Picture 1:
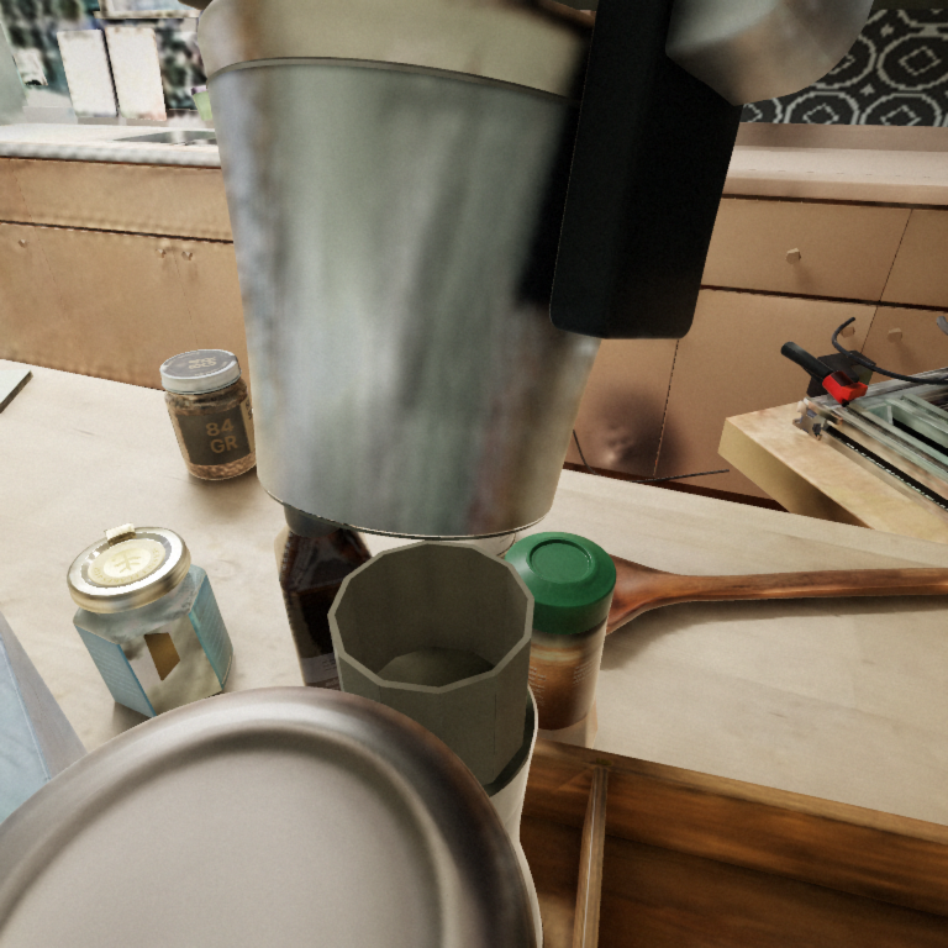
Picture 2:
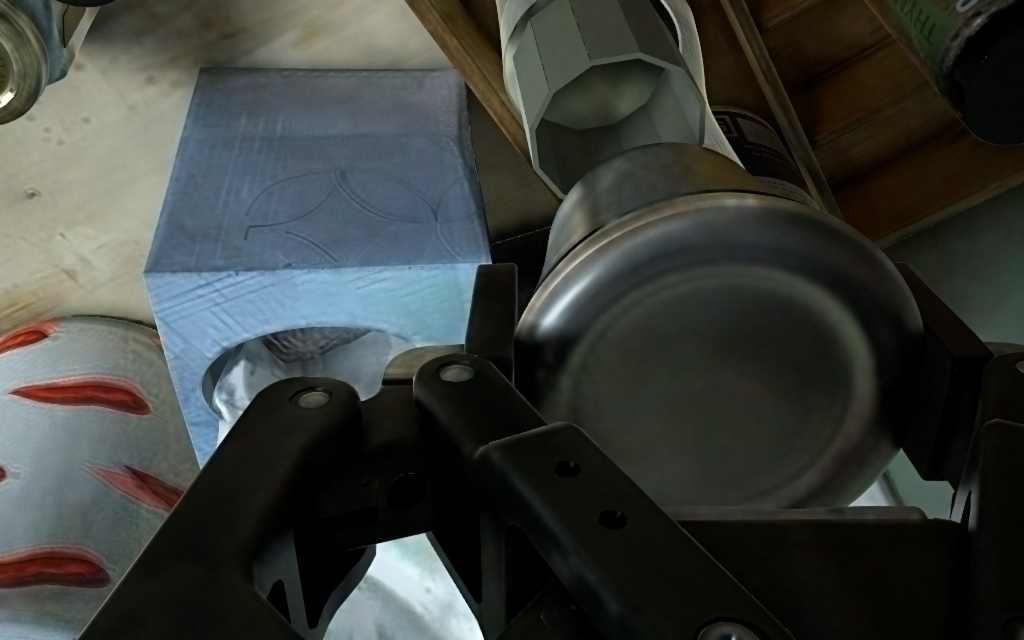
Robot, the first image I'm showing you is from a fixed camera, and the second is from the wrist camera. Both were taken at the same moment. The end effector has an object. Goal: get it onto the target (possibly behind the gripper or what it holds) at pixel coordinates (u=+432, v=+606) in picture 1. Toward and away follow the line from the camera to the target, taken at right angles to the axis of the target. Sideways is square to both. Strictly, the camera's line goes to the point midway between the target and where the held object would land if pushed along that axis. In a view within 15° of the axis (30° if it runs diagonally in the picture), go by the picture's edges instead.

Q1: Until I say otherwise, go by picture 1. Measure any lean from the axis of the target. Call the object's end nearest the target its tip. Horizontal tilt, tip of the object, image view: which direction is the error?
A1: Left
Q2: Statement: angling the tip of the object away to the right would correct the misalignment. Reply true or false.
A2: true
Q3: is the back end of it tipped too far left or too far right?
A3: right
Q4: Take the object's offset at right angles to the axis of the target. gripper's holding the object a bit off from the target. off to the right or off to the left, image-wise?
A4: to the left
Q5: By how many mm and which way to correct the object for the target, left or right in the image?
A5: 3.1 mm right
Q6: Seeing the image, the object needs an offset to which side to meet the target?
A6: The right
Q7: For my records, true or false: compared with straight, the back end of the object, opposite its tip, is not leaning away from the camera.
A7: False
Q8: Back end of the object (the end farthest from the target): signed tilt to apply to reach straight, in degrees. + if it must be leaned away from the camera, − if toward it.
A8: -16°
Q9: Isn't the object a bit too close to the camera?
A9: Yes
